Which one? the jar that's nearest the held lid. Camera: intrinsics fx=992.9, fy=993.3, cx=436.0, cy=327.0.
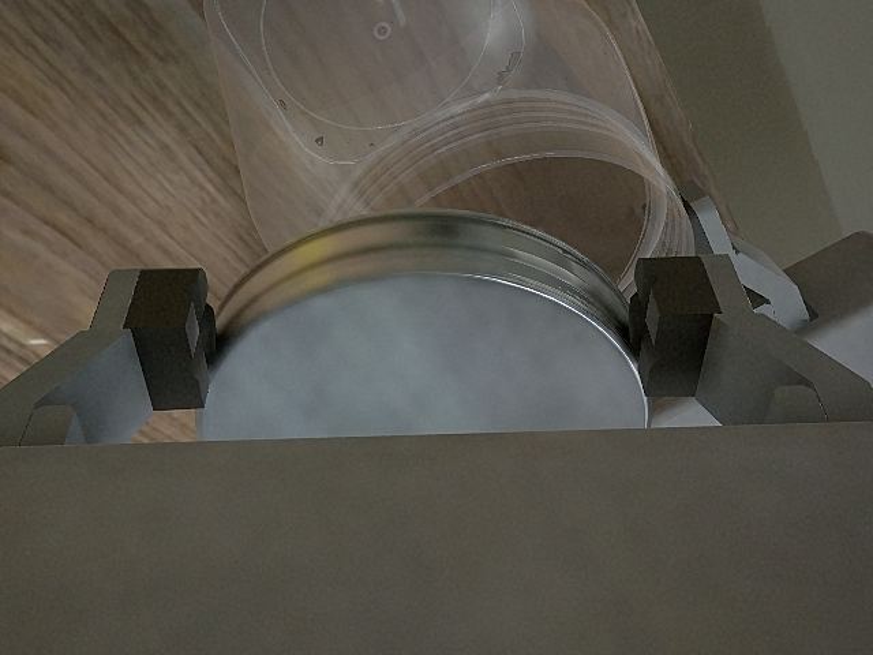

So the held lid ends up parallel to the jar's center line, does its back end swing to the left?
No
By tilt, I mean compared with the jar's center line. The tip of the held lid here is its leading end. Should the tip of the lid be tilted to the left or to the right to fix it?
The tip should be tilted to the left.
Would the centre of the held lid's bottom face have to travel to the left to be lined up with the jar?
No
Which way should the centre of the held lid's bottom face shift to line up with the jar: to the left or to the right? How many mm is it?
22.8 mm right
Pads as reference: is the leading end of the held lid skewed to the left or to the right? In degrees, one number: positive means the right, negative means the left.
0
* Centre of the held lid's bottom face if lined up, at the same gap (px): (537, 347)
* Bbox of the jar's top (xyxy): [333, 149, 696, 440]
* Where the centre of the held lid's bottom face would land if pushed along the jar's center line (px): (410, 343)
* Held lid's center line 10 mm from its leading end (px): (424, 420)
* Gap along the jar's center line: 10.6 mm
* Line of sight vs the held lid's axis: 47 degrees
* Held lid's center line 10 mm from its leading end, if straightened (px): (437, 418)
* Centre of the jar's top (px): (520, 311)
